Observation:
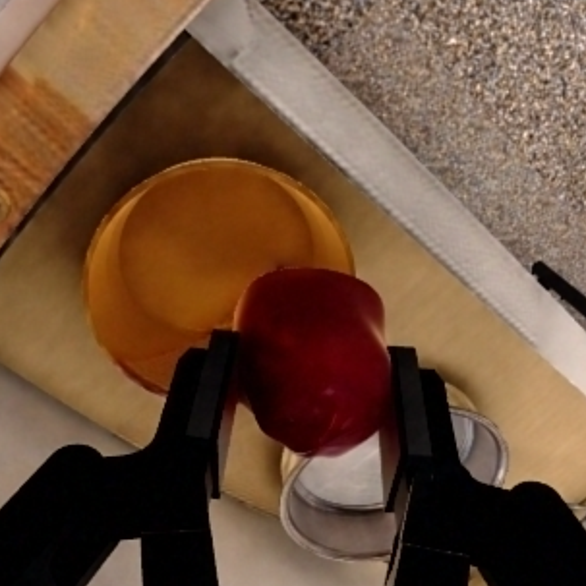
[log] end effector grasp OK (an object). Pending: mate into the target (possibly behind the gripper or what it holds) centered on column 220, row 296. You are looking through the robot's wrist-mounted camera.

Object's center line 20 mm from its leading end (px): [315, 374]
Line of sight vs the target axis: 28°
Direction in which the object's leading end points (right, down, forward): [-0.16, -0.44, 0.88]

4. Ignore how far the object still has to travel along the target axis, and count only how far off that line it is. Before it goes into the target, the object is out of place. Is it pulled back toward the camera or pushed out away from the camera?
Pushed out

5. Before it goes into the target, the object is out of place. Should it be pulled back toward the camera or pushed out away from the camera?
Pulled back

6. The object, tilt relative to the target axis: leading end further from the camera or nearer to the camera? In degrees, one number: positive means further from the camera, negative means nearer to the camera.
-9

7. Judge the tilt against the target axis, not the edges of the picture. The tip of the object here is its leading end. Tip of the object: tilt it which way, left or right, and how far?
7° to the left

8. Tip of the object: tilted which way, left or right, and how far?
7° to the right
